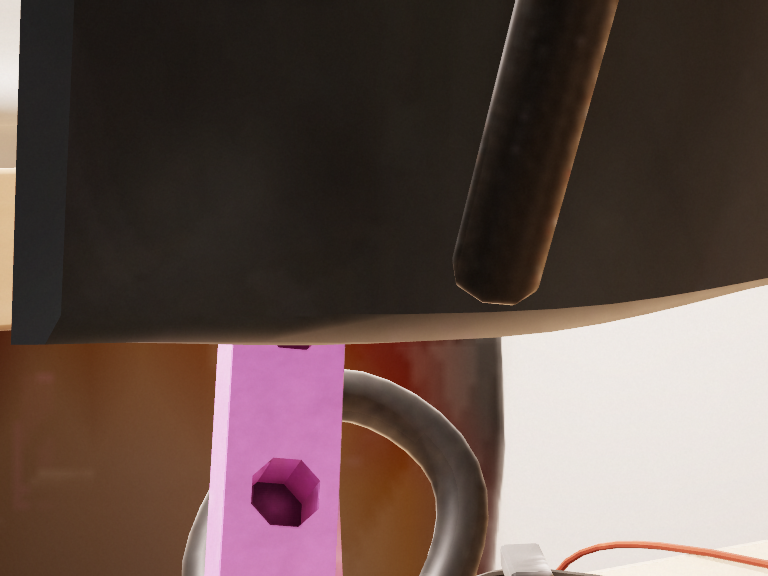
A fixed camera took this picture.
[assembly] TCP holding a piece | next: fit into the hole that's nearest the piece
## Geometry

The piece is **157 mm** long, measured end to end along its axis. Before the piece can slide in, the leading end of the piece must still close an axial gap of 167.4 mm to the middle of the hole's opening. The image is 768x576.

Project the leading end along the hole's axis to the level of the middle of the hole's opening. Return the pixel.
(319, 495)

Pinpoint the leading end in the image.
(492, 281)

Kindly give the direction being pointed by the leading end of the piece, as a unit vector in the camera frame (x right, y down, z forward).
[-0.17, 0.77, 0.61]

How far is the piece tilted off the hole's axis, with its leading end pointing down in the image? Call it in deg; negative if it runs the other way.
33

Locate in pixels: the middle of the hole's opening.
(285, 492)

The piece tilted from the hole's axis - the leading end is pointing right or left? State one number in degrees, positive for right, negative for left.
0

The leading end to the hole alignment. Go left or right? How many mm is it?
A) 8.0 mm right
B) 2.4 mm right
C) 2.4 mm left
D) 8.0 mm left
D

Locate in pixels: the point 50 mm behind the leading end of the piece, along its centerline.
(560, 24)

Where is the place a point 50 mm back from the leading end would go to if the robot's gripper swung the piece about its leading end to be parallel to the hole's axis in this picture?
(578, 176)

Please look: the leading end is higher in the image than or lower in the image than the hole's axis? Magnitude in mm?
lower, 0.4 mm

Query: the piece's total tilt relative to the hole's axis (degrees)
33°
